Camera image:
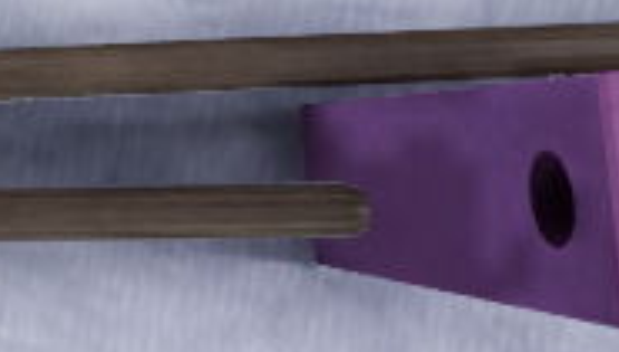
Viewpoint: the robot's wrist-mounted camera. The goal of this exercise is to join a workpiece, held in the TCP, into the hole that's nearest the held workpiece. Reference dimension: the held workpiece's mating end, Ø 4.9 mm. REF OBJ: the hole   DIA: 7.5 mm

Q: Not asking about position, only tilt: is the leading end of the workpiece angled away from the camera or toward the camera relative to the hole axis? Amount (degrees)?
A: toward, 6°
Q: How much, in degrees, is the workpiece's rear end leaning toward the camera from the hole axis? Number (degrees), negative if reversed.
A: -6
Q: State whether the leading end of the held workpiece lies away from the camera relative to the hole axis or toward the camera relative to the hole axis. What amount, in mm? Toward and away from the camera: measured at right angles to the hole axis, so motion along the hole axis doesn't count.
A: away, 6.4 mm
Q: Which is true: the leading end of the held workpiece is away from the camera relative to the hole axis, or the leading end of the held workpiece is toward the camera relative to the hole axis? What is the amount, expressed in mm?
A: away, 6.4 mm
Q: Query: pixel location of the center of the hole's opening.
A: (551, 199)
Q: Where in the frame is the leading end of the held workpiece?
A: (365, 209)
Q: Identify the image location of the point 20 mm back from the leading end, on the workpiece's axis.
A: (103, 213)
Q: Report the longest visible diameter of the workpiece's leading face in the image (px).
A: 56 px
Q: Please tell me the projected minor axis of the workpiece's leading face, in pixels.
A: 12 px
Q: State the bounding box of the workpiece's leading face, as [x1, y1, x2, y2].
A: [359, 181, 371, 237]
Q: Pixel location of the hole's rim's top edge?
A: (544, 149)
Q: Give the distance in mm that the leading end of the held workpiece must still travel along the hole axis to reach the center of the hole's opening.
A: 11.1 mm
